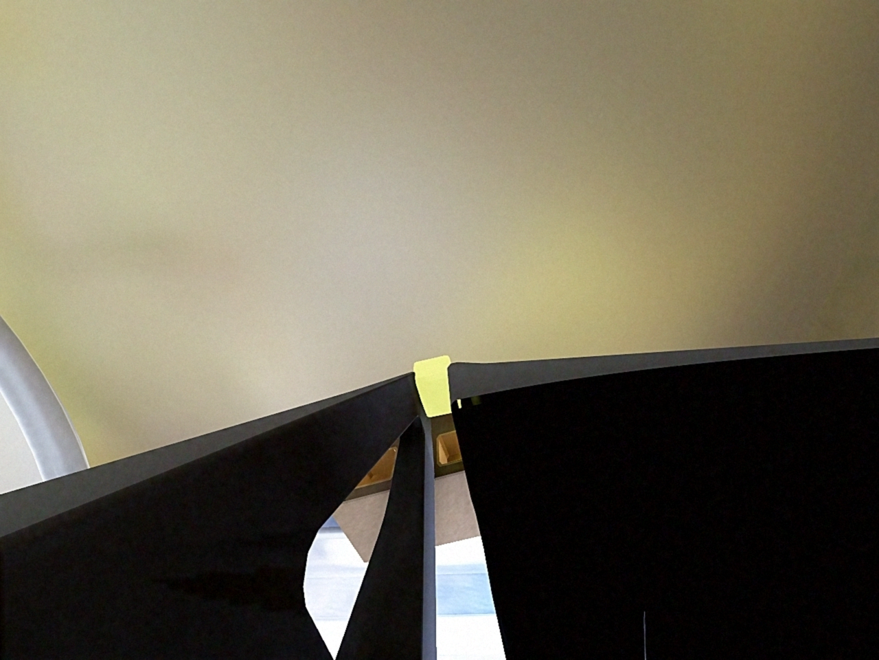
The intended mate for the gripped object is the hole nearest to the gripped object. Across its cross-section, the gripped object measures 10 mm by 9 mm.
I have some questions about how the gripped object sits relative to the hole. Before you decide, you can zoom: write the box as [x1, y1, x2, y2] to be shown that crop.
[360, 320, 530, 490]
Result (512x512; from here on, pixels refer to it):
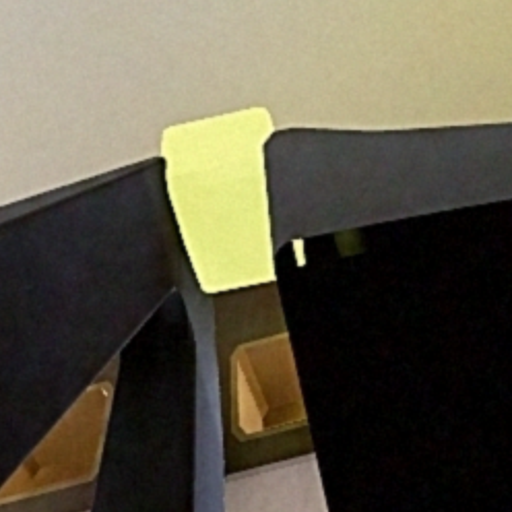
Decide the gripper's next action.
Swing the gripped object's rear end 8.9° away from the camera, pivoting on its leading end. Twist it 2.9° counterclockwise, as seen from its rear end. Shift the gripped object 4.3 mm toward the camera. Then slide it straight in.
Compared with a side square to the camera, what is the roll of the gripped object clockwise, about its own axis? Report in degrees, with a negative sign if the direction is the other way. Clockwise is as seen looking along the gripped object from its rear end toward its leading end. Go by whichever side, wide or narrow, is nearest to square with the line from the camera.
12.7
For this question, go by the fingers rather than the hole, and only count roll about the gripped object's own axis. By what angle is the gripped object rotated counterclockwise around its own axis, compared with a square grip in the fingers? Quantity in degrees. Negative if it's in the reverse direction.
-2.4
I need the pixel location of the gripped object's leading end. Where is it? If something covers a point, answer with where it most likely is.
(252, 254)
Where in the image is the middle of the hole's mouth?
(297, 375)
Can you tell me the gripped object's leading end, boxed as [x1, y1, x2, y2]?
[200, 211, 308, 301]
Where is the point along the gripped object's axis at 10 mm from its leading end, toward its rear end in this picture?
(224, 175)
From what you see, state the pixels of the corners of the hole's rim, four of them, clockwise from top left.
(237, 350), (349, 320), (366, 403), (239, 436)
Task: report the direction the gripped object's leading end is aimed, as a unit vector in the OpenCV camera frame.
[0.26, 0.83, 0.50]
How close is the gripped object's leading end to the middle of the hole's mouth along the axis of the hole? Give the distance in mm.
11.4 mm
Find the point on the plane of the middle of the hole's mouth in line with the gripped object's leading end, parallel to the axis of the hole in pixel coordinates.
(287, 345)
